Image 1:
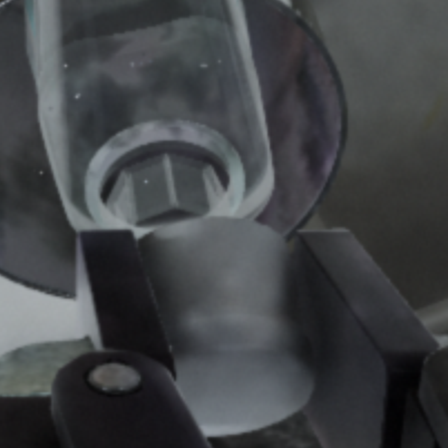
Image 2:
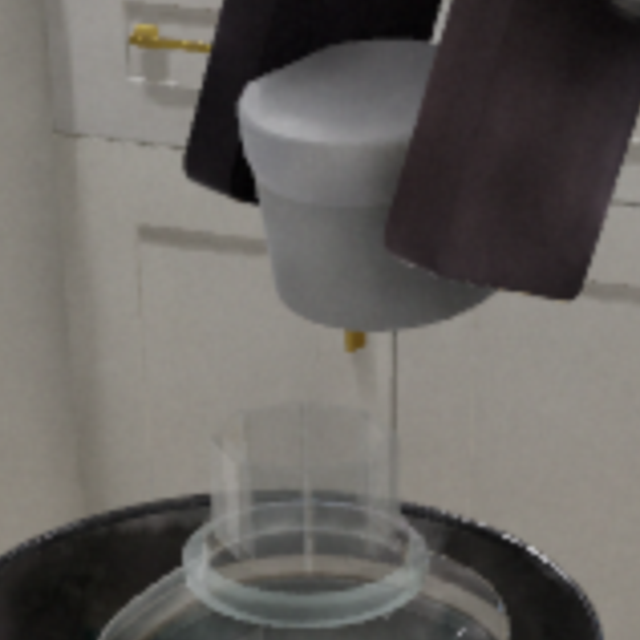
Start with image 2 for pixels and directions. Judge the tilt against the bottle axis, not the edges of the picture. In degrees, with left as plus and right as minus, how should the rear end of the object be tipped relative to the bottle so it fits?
-9°
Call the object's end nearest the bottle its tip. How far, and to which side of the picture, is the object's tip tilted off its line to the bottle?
9° to the right
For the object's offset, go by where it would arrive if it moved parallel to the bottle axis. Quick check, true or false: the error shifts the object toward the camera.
False
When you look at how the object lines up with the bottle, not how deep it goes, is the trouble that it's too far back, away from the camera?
Yes
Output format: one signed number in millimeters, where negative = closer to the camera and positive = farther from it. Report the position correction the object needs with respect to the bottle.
-6.4
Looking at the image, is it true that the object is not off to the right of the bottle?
No
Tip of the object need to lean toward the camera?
Yes
